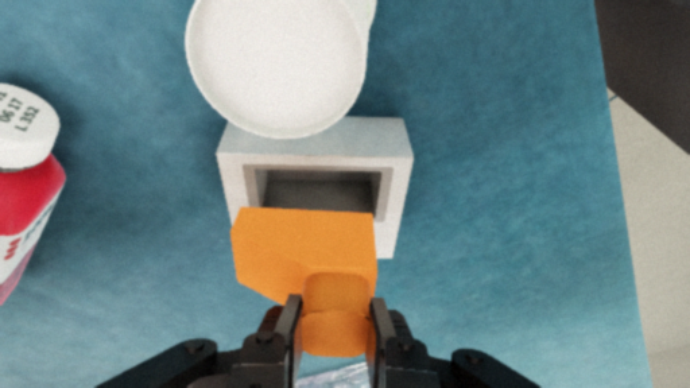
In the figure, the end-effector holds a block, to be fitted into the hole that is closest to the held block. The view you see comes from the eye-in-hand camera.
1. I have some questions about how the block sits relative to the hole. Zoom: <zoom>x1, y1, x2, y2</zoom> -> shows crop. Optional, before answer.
<zoom>160, 90, 430, 360</zoom>
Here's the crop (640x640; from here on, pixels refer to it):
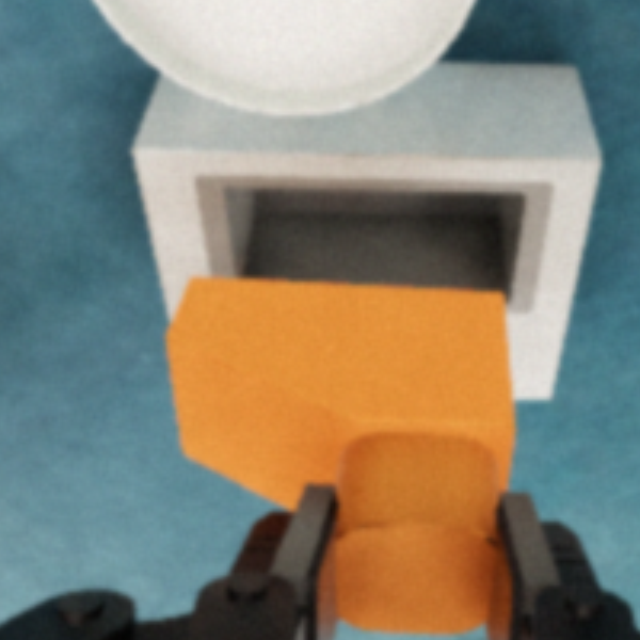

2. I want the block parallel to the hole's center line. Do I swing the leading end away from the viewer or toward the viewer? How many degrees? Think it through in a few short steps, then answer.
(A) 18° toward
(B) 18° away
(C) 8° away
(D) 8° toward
Leading end at (347, 344)
30 mm back along its center line: (332, 450)
If it were straight, that would be at (340, 464)
The difference has a component of 12.8 px toward the viewer
At about 3.16 px/mm, that's 12.8 / 3.16 = 4.1 mm
Its rear end leans asin(4.1 / 30) = 8° that way, so its leading end points away from the viewer
Answer: D

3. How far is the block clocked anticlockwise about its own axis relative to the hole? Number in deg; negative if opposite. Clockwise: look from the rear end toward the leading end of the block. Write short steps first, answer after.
Across its leading end, its midline runs from (196, 336) to (497, 351)
Matched to the hole, that would run from (196, 337) to (497, 351)
So it's rolled about 0°
Answer: 0

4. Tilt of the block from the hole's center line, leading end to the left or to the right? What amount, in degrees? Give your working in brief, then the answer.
Leading end at (347, 344)
30 mm back along its center line: (332, 450)
If it were straight, that would be at (340, 464)
The difference has a component of 8.6 px to the left
At about 5.42 px/mm, that's 8.6 / 5.42 = 1.6 mm
Its rear end leans asin(1.6 / 30) = 3° that way, so its leading end points to the right
Answer: 3° right

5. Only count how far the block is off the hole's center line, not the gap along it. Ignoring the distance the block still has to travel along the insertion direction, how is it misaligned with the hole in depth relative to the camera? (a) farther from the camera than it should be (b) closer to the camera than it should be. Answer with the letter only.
a

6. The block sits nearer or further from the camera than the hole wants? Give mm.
Further, 2.3 mm.

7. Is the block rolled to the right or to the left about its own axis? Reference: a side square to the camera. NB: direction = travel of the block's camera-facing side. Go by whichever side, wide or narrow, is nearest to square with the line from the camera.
Left
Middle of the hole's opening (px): (375, 249)
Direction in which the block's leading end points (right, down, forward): [0.01, -0.56, 0.83]
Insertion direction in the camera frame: [-0.03, -0.67, 0.74]
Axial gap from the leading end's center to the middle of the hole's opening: 27.9 mm
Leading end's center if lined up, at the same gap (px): (373, 338)
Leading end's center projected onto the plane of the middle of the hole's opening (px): (352, 255)
